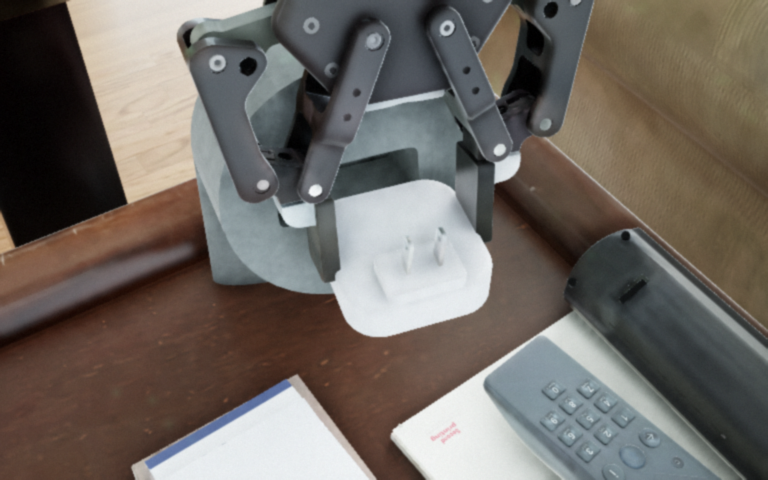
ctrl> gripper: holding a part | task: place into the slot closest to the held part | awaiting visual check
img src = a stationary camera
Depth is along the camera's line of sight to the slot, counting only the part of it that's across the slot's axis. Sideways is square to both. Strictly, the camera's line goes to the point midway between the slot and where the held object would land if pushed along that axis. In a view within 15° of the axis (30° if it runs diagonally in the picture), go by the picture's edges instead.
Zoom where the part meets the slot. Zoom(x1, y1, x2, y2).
zoom(150, 40, 520, 410)
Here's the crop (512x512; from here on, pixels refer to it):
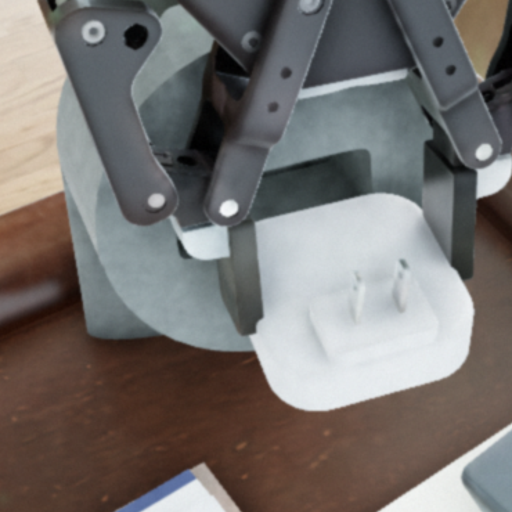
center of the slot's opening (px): (275, 203)
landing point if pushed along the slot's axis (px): (312, 222)
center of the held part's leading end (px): (316, 228)
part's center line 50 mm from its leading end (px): (376, 348)
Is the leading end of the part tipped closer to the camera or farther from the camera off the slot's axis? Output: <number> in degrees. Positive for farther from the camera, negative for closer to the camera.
-10.0
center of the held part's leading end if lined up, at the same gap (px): (279, 208)
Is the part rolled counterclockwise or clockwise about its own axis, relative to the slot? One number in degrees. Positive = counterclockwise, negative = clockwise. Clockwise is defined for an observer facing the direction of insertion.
-0.3
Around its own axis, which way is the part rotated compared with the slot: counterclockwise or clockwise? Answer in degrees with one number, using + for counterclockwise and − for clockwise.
-0.3
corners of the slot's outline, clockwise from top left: (169, 193), (370, 145), (373, 212), (178, 261)
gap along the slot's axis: 3 mm
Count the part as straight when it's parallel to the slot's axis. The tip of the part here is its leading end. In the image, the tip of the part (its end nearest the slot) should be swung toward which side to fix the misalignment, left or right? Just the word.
left
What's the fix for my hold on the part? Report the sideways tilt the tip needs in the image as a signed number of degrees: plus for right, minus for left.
-6.6°
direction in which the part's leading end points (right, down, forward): [-0.33, -0.68, 0.65]
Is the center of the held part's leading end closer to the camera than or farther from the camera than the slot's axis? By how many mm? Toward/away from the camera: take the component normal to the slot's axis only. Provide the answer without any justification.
farther, 14 mm
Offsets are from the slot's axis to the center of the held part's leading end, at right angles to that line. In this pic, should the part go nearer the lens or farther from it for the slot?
Nearer
